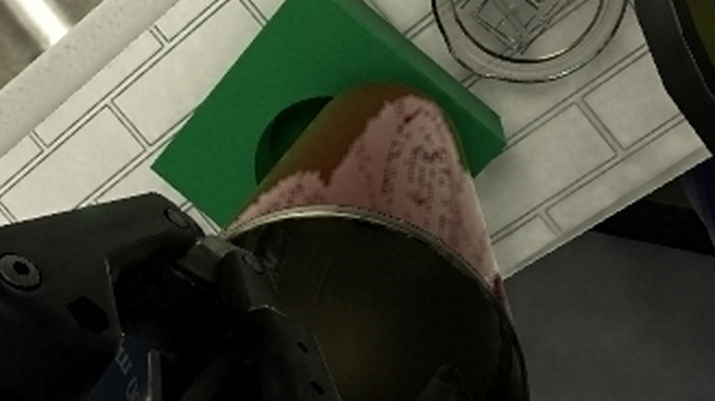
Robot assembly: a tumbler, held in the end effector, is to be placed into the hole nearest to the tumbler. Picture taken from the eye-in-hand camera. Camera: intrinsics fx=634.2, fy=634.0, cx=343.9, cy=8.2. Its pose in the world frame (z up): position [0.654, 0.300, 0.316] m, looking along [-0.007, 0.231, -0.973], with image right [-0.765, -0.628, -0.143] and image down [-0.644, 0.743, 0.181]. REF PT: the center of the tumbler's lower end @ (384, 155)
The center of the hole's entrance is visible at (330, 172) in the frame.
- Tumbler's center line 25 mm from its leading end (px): (379, 179)
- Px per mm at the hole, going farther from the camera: 2.0
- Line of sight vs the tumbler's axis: 22.3 deg
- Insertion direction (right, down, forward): [0.14, -0.18, 0.97]
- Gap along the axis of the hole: 8.2 mm
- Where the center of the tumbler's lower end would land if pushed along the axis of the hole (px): (385, 148)
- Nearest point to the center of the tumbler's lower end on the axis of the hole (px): (327, 180)
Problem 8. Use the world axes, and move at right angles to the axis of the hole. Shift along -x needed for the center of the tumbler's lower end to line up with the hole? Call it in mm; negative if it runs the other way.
-11.4
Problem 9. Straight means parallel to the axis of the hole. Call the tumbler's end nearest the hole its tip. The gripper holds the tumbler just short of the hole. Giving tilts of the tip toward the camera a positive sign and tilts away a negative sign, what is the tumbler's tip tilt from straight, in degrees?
-1.6°
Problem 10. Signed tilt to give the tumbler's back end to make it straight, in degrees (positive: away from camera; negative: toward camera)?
+1.6°
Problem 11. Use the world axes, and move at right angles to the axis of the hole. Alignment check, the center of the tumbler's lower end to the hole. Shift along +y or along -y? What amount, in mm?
26.7 mm +y
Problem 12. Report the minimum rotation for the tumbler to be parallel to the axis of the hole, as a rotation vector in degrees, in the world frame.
[-1, -1, 0]
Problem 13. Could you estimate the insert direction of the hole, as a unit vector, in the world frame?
[0.00, 0.00, -1.00]
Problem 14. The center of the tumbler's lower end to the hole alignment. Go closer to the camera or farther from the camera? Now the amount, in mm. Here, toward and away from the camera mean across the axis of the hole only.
19.6 mm farther
